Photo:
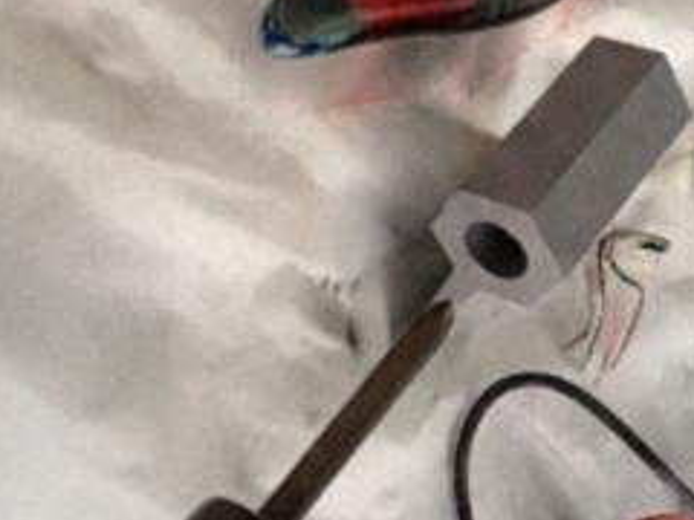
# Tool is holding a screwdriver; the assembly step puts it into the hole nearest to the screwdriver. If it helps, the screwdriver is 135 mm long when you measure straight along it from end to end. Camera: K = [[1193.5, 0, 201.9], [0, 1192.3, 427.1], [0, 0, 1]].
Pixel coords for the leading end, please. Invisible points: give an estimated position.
[452, 301]
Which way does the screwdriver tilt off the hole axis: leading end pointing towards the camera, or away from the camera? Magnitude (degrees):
4 degrees towards
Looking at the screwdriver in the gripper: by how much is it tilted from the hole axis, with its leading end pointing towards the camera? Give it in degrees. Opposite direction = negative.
+4
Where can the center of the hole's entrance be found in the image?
[495, 250]
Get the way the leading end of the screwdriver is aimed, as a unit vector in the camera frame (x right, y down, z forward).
[0.64, -0.71, 0.30]
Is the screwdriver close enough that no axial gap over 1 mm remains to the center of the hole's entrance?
no
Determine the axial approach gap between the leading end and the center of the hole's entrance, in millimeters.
16
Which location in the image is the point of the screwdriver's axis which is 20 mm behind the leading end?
[378, 388]
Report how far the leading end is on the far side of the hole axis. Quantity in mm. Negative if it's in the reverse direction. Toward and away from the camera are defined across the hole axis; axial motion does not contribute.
-4
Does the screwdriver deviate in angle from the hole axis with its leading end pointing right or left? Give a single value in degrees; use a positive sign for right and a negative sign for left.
0
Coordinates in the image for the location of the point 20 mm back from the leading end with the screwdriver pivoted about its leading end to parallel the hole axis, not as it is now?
[382, 385]
